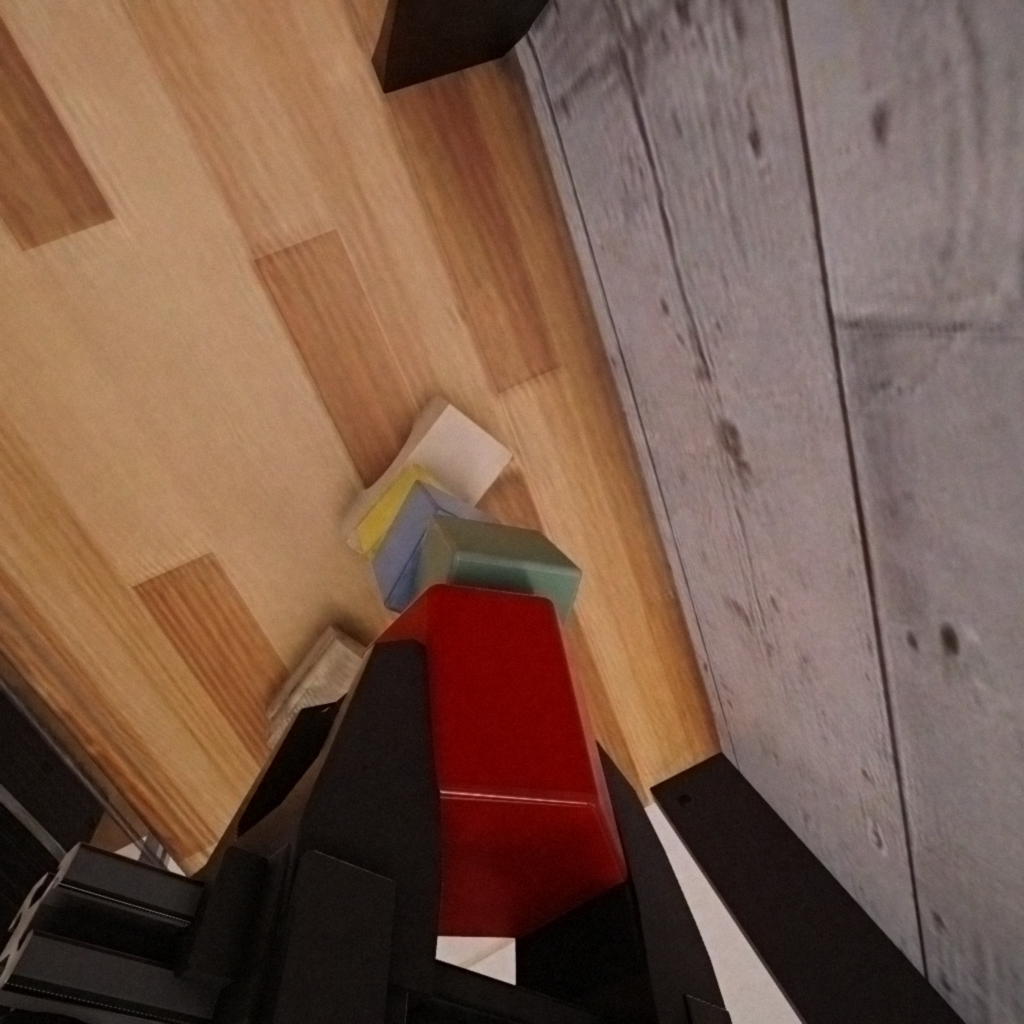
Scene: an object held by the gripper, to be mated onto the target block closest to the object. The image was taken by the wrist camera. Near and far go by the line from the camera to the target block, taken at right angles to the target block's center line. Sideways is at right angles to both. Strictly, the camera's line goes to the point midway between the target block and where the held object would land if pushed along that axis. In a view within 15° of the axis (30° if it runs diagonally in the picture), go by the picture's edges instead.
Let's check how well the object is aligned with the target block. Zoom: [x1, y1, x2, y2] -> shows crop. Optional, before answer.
[260, 490, 720, 950]
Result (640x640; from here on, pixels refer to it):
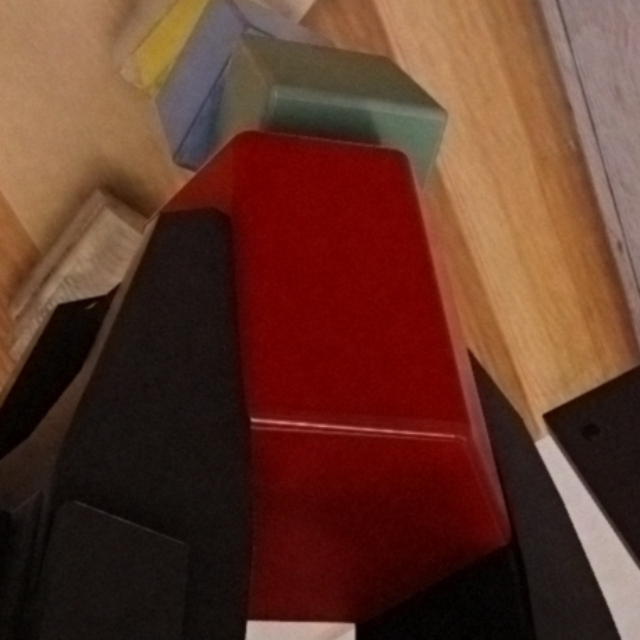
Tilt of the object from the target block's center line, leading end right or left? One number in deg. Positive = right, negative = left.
+16
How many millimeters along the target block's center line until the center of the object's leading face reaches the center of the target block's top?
10.3 mm
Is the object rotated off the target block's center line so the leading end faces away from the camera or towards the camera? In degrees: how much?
towards, 10 degrees
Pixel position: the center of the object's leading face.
[298, 239]
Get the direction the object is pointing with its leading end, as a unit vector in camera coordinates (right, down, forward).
[-0.07, -0.54, 0.84]
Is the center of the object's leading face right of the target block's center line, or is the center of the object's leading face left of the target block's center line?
left
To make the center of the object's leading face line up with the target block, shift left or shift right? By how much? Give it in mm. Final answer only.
right, 8.9 mm
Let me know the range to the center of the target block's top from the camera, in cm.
13.0 cm
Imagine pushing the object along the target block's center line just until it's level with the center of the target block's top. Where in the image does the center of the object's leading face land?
[284, 204]
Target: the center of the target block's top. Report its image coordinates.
[341, 187]
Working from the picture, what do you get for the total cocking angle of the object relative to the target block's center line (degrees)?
19 degrees
